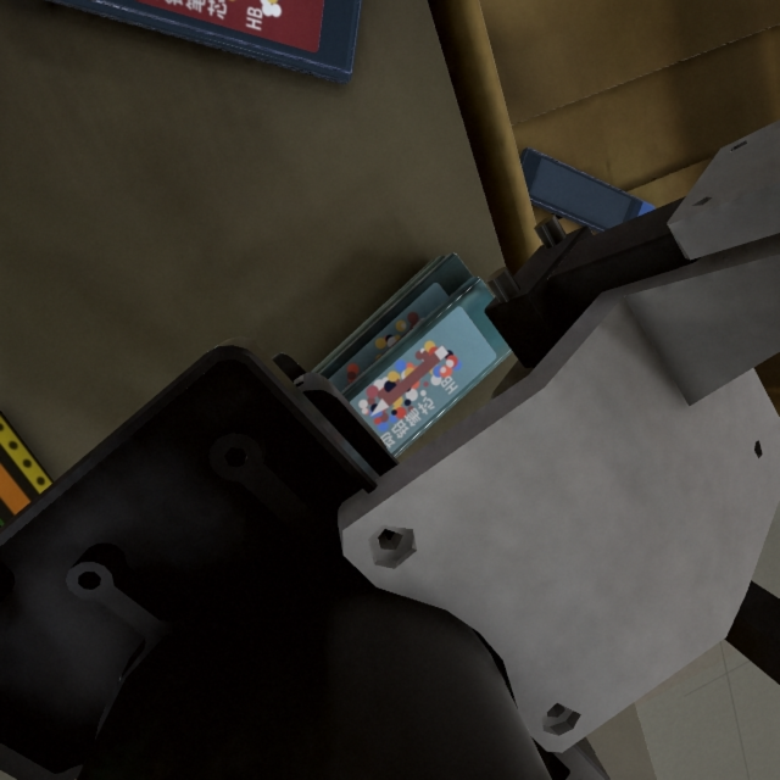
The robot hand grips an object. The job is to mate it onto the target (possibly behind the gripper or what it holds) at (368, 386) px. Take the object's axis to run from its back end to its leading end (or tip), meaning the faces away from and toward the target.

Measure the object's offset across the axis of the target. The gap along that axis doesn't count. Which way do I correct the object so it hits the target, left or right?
left

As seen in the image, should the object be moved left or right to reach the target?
Left

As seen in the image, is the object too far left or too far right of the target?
Too far right

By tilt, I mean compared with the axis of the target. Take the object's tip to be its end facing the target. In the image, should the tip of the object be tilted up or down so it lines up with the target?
up

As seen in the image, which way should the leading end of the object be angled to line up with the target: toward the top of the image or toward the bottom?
top

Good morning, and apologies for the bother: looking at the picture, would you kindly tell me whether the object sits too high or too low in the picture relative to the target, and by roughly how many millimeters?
Too low, by 8 mm

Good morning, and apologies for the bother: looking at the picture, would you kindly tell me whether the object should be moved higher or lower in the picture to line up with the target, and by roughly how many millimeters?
Higher, by 8 mm

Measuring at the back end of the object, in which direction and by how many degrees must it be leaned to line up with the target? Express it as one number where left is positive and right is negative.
+3°

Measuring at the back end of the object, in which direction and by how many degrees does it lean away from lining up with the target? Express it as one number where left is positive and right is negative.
-3°

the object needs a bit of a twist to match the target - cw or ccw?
ccw

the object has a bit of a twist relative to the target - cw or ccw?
cw

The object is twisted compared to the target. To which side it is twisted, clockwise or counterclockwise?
Clockwise
